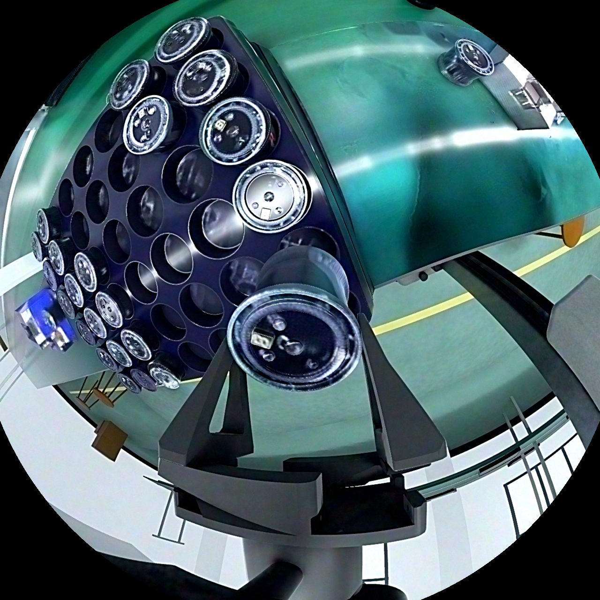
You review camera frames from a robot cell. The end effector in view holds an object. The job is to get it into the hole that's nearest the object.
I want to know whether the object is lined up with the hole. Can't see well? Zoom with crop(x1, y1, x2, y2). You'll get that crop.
crop(160, 160, 400, 400)
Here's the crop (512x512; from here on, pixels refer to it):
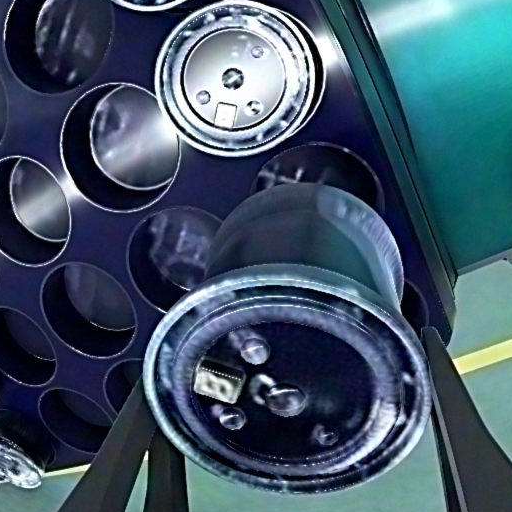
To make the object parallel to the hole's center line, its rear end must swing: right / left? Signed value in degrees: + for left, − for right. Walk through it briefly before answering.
Leading end at [304, 273]
50 mm back along its center line: [292, 354]
If it were straight, that would be at [294, 354]
The difference has a component of 2.4 px left
At about 3.59 px/mm, that's 2.4 / 3.59 = 0.7 mm
Its rear end leans asin(0.7 / 50) = 1° that way, so its leading end points right
Answer: -1
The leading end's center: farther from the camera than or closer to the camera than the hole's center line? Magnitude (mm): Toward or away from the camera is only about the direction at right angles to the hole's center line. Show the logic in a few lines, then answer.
Leading end at [304, 273], hole at [313, 209]
Gap along the axis ≈ 87.1 mm
Pushed straight in, it lands at [313, 200]
Its miss has a component of 9.5 px closer to the camera
Scale that way ≈ 1.75 px/mm
Offset = 9.5 / 1.75 = 5.4 mm
Answer: closer, 5.4 mm
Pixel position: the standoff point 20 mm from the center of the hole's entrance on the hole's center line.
[312, 222]
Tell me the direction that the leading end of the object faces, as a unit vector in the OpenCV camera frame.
[0.08, -0.50, 0.86]
